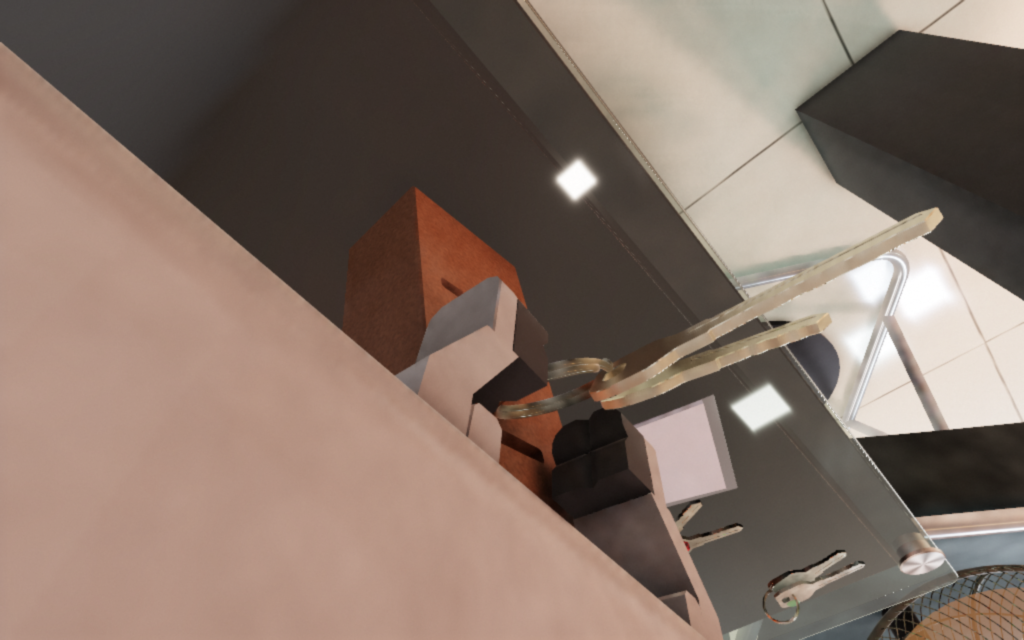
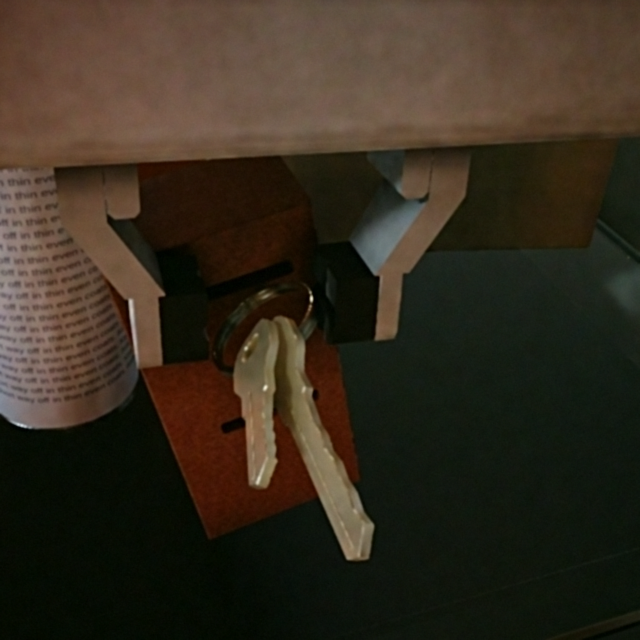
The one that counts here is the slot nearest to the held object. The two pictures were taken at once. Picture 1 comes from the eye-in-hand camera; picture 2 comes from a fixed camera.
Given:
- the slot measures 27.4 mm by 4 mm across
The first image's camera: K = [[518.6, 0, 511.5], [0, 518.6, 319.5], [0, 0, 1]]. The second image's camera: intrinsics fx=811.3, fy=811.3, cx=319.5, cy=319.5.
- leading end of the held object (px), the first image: (499, 413)
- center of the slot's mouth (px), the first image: (503, 437)
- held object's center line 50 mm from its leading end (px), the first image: (727, 310)
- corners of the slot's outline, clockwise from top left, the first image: (456, 406), (541, 449), (545, 464), (458, 422)
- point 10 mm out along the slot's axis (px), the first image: (538, 413)
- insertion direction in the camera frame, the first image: [-0.73, 0.57, 0.36]
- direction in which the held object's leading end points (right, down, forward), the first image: [-0.82, 0.43, 0.39]
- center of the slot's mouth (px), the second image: (237, 284)
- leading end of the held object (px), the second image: (255, 298)
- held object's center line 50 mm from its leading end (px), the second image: (300, 434)
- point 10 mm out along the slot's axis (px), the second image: (249, 309)
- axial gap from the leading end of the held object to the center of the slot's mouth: 2.3 mm
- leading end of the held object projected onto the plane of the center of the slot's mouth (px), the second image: (252, 292)
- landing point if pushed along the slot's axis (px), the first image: (491, 418)
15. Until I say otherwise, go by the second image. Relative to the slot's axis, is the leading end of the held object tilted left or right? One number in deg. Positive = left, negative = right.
-5
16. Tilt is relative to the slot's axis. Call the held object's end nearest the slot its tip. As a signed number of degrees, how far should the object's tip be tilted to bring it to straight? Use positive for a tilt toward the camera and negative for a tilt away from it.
+8°
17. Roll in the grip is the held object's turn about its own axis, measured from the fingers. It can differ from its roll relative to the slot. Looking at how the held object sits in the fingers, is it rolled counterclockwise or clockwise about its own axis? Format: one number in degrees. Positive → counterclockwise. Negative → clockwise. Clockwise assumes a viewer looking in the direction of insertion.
34
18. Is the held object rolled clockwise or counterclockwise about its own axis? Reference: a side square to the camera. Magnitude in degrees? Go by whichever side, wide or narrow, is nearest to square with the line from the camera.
counterclockwise, 18°
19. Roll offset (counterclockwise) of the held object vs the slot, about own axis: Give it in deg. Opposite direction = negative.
21
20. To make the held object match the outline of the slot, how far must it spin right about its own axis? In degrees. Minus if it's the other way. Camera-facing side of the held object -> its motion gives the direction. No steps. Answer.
21
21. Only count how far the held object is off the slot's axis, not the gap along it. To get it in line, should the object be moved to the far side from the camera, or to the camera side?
To the camera side, 4.1 mm.
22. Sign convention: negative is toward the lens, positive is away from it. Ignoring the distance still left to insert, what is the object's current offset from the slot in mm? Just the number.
4.1
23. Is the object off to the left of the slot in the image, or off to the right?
It's off to the right.
